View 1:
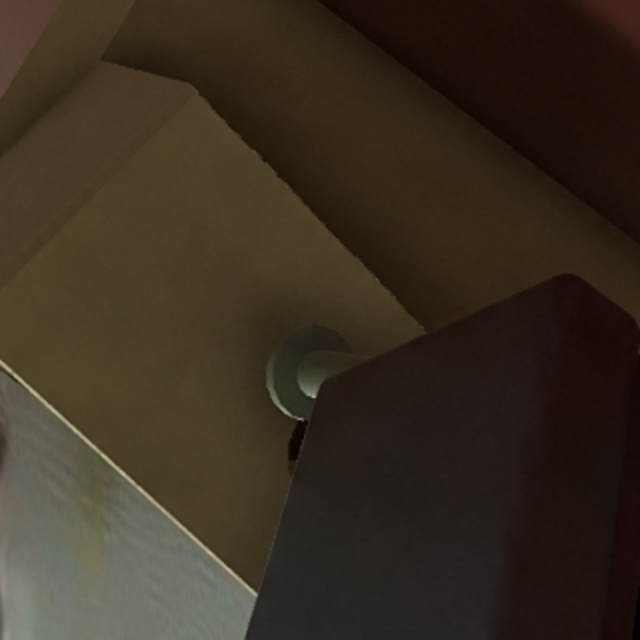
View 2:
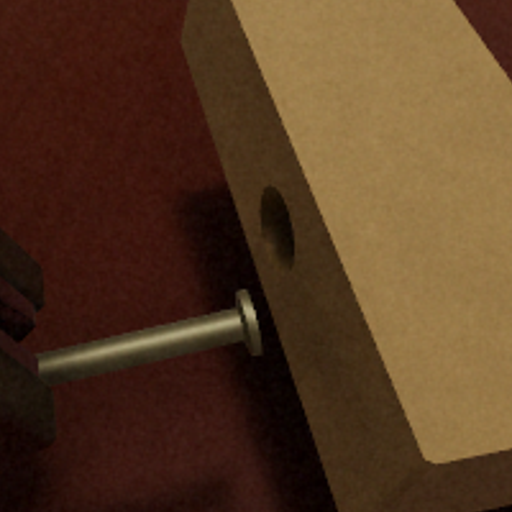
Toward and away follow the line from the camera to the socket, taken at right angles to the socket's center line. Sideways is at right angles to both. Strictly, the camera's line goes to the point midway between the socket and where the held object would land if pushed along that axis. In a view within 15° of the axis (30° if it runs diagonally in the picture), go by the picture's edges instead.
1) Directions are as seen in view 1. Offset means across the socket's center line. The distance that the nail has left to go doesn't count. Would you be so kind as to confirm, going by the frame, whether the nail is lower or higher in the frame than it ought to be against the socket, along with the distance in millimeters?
Higher, 7.0 mm
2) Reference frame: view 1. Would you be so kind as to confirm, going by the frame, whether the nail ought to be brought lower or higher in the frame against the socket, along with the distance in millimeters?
Lower, 7.0 mm
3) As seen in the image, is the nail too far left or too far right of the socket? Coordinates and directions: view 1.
Too far left
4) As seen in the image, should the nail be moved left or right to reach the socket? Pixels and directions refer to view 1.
Right
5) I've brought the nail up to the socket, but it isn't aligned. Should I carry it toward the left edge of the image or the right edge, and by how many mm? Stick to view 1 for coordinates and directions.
The right edge, 4.8 mm
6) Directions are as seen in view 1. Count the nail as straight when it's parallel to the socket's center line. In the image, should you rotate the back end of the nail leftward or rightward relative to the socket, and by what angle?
Leftward, 8.9°
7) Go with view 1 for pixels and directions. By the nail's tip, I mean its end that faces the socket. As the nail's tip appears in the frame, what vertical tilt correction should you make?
Tip tilted up
